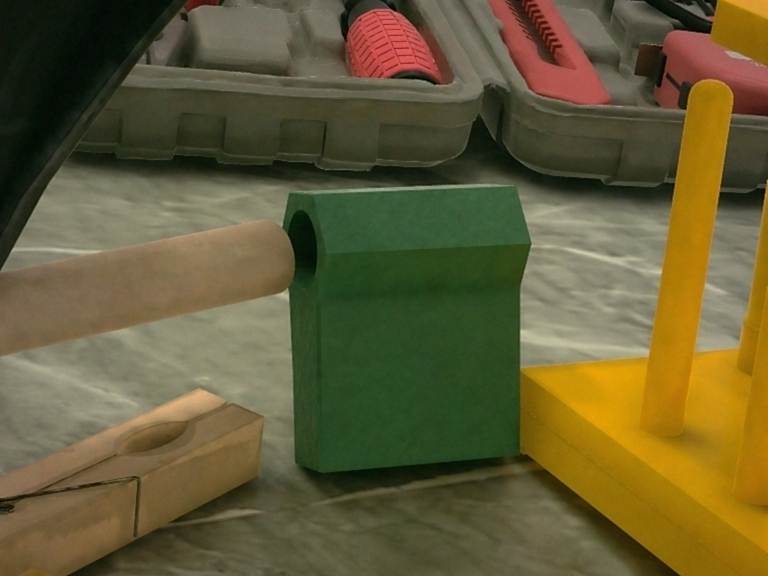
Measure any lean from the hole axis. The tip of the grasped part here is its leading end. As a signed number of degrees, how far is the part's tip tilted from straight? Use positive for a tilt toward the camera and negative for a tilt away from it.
-17.0°

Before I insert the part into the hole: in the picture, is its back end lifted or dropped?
Dropped

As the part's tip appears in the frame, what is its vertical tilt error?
Tip tilted up

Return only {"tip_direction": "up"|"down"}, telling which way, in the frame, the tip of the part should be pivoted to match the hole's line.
{"tip_direction": "down"}

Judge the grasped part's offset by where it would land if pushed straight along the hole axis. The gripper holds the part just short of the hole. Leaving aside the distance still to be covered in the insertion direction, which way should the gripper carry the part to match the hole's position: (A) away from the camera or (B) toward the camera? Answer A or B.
B

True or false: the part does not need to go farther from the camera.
True

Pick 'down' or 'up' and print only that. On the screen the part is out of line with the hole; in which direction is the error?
down

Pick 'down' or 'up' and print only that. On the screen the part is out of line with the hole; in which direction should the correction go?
up
